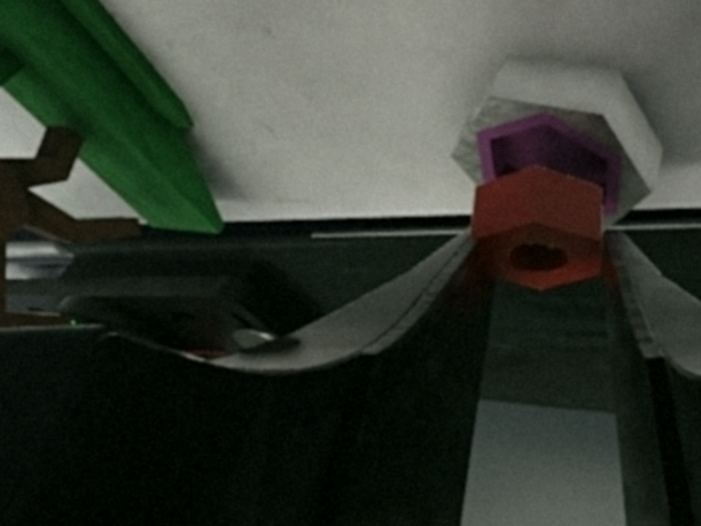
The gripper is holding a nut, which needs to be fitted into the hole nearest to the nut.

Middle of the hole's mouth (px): (548, 173)
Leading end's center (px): (539, 205)
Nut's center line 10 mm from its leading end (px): (538, 243)
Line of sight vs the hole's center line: 50°
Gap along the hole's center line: 10.6 mm
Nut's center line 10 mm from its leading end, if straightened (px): (527, 239)
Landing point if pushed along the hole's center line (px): (551, 172)
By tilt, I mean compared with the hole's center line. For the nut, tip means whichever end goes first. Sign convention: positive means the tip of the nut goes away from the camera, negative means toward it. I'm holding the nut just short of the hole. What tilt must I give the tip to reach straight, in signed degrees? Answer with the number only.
4
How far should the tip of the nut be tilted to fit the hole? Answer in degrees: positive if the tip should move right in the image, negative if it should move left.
+15°
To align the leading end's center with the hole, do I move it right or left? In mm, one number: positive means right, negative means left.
-0.6
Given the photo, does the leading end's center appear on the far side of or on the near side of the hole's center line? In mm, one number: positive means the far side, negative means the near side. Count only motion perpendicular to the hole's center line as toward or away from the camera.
-0.7
